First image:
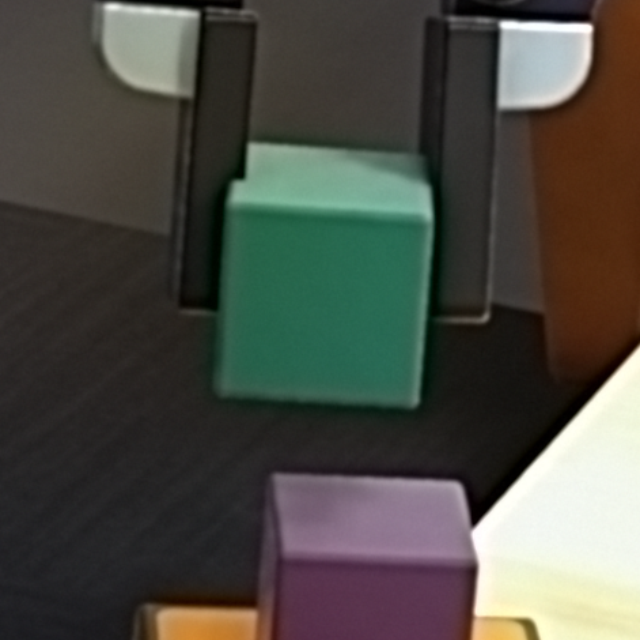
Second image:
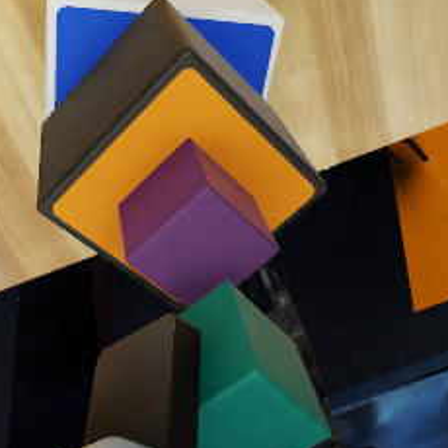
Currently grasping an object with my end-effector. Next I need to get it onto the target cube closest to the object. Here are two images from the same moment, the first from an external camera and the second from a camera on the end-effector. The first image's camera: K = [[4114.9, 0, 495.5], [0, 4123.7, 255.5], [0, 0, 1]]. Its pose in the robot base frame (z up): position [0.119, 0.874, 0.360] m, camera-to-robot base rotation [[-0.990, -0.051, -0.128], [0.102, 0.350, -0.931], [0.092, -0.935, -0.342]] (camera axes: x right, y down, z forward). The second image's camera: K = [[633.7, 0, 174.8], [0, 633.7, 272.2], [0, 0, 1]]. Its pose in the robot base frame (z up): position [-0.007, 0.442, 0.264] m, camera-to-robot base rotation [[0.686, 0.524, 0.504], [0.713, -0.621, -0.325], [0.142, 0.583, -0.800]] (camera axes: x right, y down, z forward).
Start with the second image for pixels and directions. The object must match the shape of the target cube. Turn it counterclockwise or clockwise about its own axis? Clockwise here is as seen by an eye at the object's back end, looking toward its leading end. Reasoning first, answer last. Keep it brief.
Across its leading end, its midline runs from (169, 375) to (263, 311)
Matched to the target cube, that would run from (172, 377) to (260, 309)
So it's rolled about 4° clockwise
Answer: counterclockwise
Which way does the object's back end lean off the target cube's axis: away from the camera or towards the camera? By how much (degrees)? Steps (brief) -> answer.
If it were straight, the object would be seen about 44° from end-on
It's seen about 45° from end-on
Its back end leans 45 - 44 = 1° away from the camera, so its leading end points towards the camera
Answer: 1° away
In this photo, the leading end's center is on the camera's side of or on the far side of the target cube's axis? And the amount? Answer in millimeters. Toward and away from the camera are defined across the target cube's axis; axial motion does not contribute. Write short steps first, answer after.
The second image: leading end at (215, 344), target cube at (204, 257)
The first image: leading end at (316, 368), target cube at (372, 516)
Let g be the gap along the axis, d the offset away from the second image's camera, and s the offset to the right in the second image
s ≈ -3.2 mm
In the second image it looks 18.3 mm out along the axis: 0.59 g + 0.81 d + 0.02 s = 18.3
In the first image it looks 17.8 mm out along the axis: 0.92 g + 0.16 d - 0.37 s = 17.8
Solving: g = 16.2 mm, d = 10.9 mm
Answer: 10.9 mm to the far side
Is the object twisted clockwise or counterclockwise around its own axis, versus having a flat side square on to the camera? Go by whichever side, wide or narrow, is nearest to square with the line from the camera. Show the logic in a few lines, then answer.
Across its leading end, its midline runs from (169, 375) to (263, 311)
Square to the camera, that would run from (157, 359) to (273, 329)
So it's rolled about 27° counterclockwise
Answer: counterclockwise
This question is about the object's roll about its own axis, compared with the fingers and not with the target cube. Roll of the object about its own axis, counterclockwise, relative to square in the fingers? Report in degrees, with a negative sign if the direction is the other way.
-5
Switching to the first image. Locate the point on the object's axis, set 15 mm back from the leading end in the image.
(324, 255)
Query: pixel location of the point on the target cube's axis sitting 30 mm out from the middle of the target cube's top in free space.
(392, 293)
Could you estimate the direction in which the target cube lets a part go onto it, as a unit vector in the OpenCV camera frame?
[-0.09, 0.94, 0.34]
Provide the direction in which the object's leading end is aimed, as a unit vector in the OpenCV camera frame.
[-0.08, 0.94, 0.32]
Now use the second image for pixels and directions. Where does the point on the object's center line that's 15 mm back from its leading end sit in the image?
(229, 398)
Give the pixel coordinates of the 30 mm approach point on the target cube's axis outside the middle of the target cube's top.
(233, 349)
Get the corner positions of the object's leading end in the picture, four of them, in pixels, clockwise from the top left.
(130, 346), (227, 277), (295, 342), (204, 402)
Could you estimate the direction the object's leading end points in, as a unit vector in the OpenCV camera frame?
[-0.13, -0.60, 0.79]
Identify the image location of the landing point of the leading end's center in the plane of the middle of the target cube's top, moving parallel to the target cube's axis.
(201, 297)
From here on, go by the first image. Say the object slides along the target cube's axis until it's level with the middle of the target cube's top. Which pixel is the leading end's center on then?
(306, 487)
